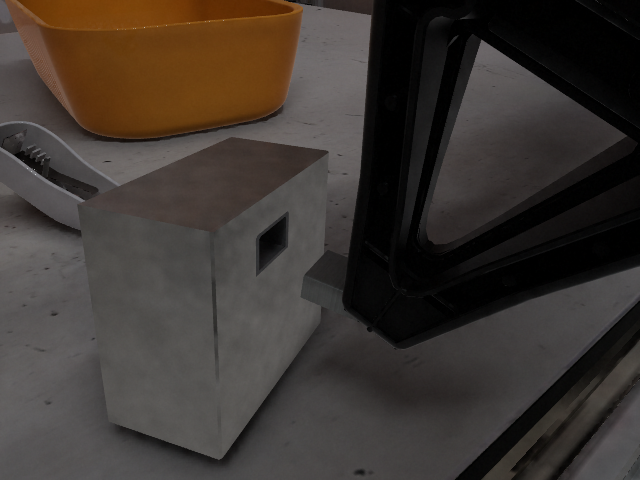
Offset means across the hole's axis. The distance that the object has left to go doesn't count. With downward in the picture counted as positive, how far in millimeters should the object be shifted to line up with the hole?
-4.9 mm

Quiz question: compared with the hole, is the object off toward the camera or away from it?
Toward it

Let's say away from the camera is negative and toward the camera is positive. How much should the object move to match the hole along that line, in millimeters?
-6.8 mm

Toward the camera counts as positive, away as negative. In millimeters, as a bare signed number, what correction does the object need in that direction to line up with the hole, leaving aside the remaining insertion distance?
-6.8

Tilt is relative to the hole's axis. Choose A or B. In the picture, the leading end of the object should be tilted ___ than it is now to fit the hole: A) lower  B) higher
A
